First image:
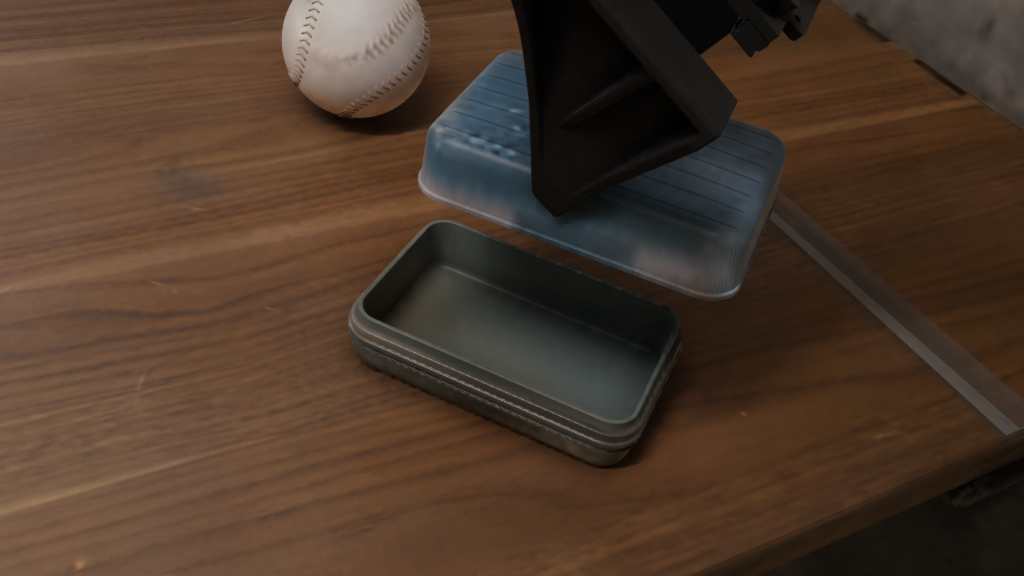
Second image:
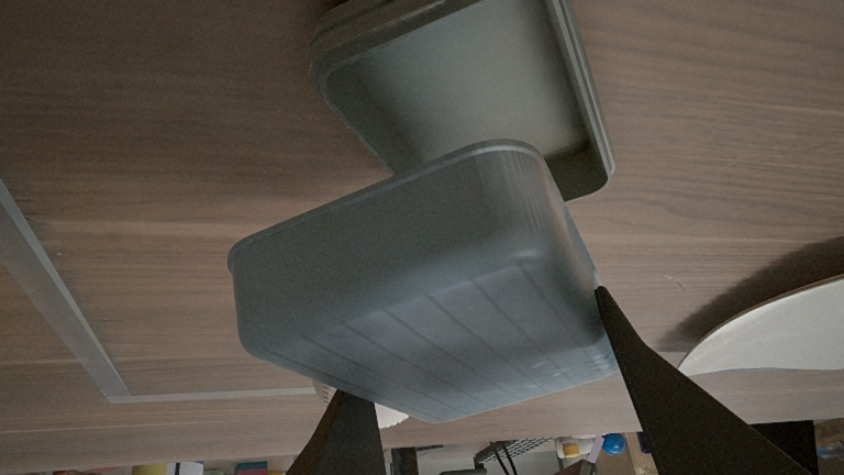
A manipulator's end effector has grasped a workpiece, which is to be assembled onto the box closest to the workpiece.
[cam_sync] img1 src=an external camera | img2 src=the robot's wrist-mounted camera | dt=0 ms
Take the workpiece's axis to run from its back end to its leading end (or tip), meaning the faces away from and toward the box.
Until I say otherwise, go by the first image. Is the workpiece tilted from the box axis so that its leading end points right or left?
right

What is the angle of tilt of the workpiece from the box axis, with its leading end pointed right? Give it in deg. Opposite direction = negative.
2

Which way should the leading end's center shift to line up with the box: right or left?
left

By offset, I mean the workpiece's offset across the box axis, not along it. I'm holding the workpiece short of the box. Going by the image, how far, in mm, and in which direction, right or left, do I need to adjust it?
17.6 mm, left

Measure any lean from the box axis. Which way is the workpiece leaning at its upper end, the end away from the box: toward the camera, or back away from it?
Toward the camera

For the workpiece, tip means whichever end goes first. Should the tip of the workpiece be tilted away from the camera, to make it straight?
No

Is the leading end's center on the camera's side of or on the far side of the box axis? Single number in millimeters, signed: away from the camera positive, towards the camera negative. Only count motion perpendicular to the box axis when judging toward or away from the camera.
11.6

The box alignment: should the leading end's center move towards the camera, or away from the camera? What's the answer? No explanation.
towards

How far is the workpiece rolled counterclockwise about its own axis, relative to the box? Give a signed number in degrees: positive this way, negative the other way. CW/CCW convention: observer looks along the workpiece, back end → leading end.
0

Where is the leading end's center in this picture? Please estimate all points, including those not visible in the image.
[600, 188]

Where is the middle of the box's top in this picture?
[523, 311]

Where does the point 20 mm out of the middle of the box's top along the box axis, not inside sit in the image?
[531, 273]

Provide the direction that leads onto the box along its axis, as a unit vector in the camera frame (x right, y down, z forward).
[-0.15, 0.75, 0.65]

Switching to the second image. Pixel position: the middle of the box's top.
[486, 142]

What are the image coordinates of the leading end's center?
[452, 286]

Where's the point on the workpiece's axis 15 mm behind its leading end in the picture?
[463, 334]

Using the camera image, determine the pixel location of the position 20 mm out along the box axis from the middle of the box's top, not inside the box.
[496, 189]

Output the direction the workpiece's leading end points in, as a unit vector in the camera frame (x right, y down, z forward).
[-0.17, -0.85, 0.49]

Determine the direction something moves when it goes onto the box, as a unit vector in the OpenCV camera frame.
[-0.11, -0.86, 0.50]

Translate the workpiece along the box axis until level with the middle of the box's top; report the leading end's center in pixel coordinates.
[429, 134]

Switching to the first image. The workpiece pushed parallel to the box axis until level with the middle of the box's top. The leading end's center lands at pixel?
[571, 303]
